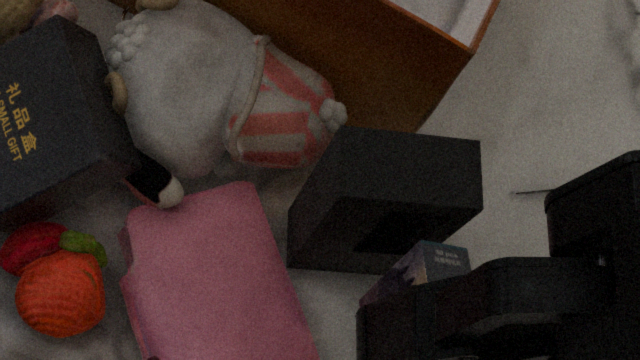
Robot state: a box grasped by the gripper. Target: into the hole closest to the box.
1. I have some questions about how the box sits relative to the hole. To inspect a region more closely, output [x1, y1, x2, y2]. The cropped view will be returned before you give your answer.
[320, 150, 520, 350]
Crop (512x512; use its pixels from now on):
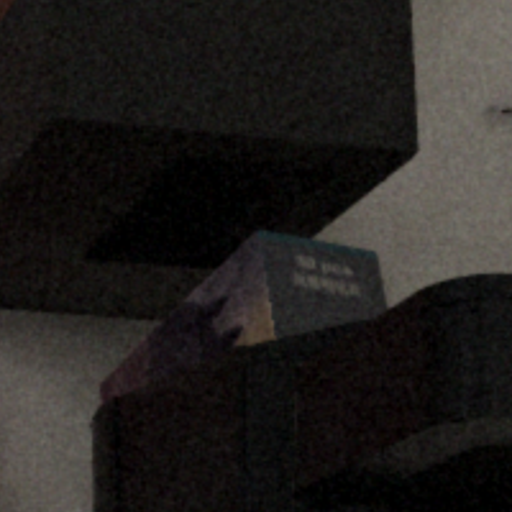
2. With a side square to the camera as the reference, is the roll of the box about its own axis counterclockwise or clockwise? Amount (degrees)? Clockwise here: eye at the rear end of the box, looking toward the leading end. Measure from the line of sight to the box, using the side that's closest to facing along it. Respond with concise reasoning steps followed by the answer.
Across its leading end, its midline runs from [172, 307] to [290, 328]
Square to the camera, that would run from [164, 327] to [299, 308]
So it's rolled about 34° clockwise
So: 34° clockwise
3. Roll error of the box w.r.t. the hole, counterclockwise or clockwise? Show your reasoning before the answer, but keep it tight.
Across its leading end, its midline runs from [172, 307] to [290, 328]
Matched to the hole, that would run from [166, 315] to [296, 321]
So it's rolled about 13° clockwise
So: clockwise
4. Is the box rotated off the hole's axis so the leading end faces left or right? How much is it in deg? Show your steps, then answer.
Leading end at [231, 318]
10 mm back along its center line: [239, 370]
If it were straight, that would be at [233, 375]
The difference has a component of 6.7 px right
At about 5.96 px/mm, that's 6.7 / 5.96 = 1.1 mm
Its rear end leans asin(1.1 / 10) = 6° that way, so its leading end points left
So: 6° left
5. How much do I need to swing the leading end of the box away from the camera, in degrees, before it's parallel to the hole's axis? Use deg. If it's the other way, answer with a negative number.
-13
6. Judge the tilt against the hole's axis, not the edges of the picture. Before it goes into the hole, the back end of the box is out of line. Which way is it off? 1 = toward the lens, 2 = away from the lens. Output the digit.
1
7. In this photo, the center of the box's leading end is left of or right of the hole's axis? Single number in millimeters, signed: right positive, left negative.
+4.9
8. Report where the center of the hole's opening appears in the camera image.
[201, 217]
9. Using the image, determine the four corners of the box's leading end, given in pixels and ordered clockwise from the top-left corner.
[96, 382], [256, 225], [378, 248], [210, 399]
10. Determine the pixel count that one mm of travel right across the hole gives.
5.8
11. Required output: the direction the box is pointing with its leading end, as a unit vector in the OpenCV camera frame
[-0.07, -0.82, 0.57]
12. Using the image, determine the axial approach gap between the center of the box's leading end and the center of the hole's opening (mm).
17.9
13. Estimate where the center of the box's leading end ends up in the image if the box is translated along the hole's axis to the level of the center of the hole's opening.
[230, 217]
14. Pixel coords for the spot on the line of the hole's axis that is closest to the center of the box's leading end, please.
[202, 317]
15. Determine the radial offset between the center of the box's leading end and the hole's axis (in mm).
4.9
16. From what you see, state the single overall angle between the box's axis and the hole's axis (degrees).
15
